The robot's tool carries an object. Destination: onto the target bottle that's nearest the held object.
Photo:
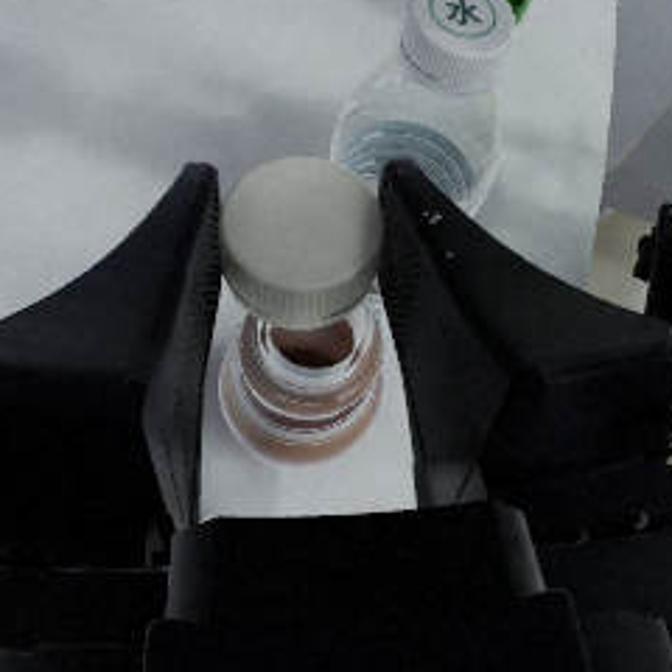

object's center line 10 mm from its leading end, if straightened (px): (301, 241)
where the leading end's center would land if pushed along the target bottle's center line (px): (298, 277)
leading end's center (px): (299, 260)
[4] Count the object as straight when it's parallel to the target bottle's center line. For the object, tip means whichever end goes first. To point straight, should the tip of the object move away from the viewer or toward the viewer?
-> away
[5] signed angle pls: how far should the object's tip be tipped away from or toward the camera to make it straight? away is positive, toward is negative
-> +10°
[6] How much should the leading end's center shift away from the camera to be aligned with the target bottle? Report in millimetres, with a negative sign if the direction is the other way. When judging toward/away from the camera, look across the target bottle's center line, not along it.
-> -9.6
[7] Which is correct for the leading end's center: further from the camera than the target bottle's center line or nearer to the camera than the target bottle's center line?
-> further
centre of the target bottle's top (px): (316, 321)
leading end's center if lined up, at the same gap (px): (319, 307)
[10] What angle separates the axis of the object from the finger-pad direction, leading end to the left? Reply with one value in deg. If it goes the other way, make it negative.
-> 0
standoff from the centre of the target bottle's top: 10.8 mm
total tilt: 10°
